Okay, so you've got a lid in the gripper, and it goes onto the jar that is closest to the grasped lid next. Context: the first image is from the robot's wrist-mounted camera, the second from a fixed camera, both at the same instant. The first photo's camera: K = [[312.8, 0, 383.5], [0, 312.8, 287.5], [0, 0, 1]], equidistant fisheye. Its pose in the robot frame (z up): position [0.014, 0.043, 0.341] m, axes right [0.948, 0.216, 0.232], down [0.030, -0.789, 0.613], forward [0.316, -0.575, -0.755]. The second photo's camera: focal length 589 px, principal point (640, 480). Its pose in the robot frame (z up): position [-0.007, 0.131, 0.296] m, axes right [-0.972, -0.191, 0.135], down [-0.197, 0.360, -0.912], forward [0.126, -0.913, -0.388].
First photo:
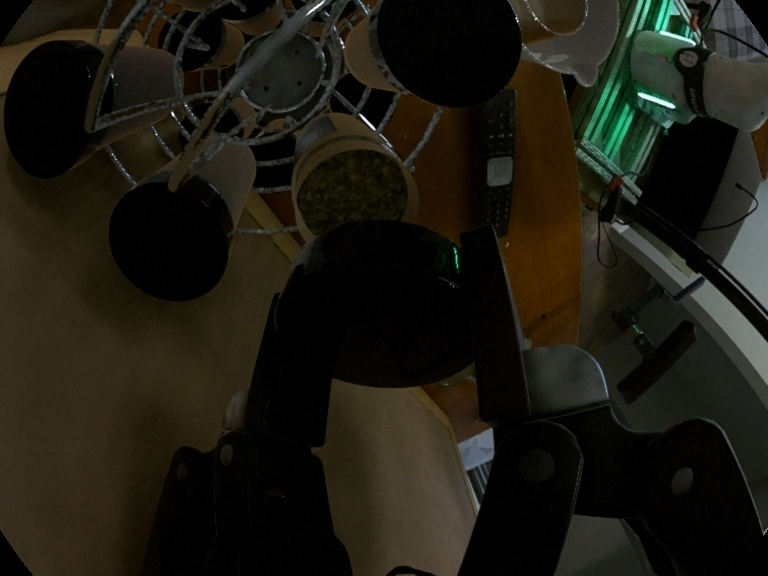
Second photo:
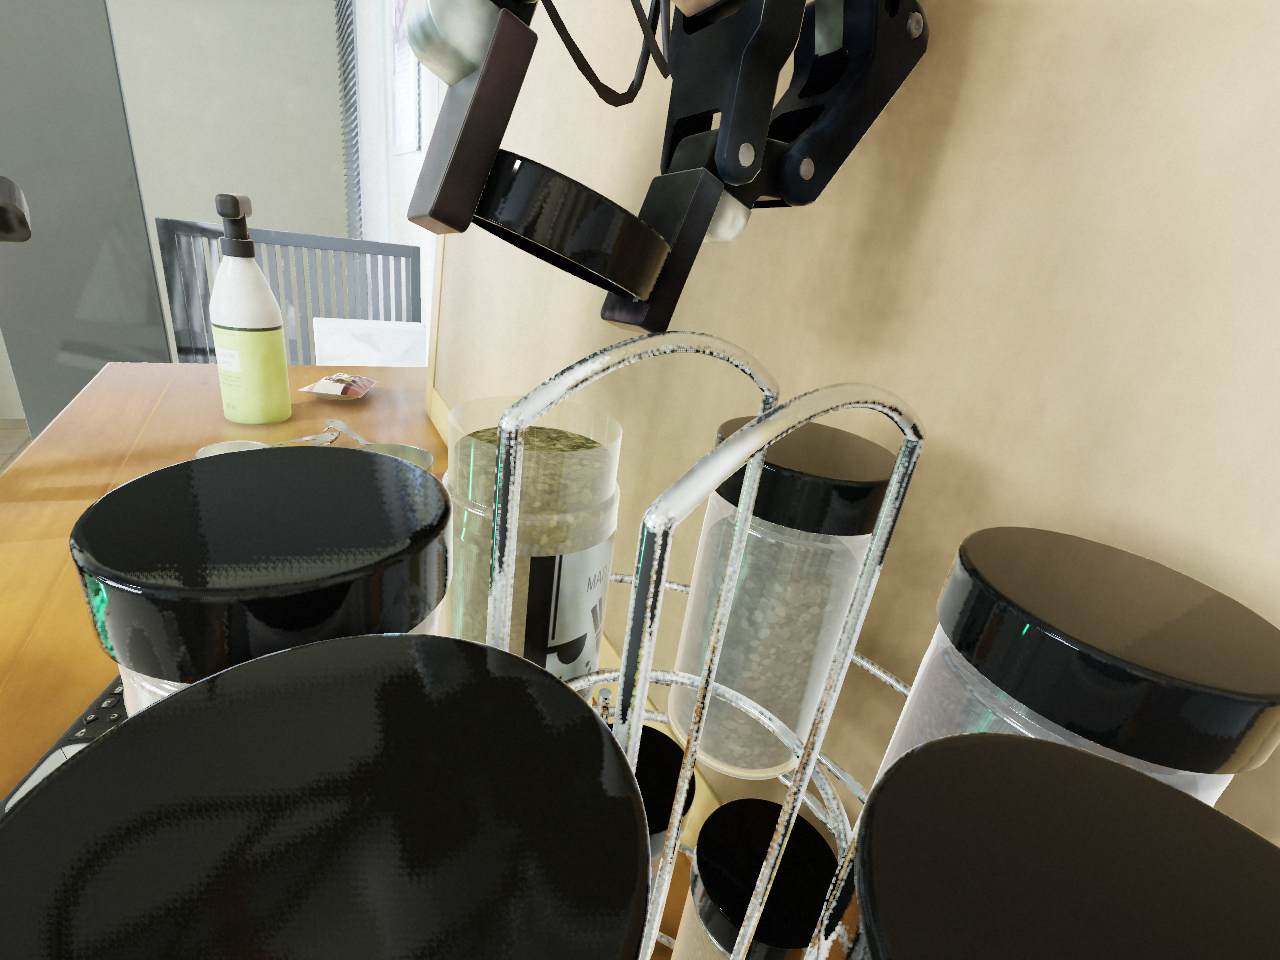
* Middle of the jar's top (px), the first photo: (355, 201)
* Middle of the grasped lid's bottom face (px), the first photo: (383, 299)
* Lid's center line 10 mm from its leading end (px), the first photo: (380, 334)
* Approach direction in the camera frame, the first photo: [-0.23, -0.61, 0.75]
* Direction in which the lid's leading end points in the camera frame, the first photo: [0.07, -0.74, 0.67]
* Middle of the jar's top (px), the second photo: (535, 451)
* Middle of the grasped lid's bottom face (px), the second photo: (554, 260)
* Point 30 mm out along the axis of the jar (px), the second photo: (544, 322)
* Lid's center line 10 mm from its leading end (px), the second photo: (572, 215)
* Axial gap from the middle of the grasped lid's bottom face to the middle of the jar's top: 42.6 mm
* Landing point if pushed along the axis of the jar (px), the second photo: (540, 442)
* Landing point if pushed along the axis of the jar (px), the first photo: (354, 219)

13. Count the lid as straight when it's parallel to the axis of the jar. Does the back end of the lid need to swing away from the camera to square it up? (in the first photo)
No

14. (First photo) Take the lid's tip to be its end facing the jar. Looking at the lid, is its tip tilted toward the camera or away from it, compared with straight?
toward

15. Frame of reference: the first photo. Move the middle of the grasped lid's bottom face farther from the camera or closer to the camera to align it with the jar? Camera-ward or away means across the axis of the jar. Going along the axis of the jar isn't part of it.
Closer

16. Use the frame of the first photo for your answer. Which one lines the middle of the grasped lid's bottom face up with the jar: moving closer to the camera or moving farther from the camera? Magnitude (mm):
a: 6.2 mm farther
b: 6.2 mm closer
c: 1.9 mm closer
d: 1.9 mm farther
b

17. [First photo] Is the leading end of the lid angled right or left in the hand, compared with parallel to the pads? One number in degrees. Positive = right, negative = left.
-1

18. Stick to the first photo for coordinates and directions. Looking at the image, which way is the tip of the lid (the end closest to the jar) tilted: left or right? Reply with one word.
right

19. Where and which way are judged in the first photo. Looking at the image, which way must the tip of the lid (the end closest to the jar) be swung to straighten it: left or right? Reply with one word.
left
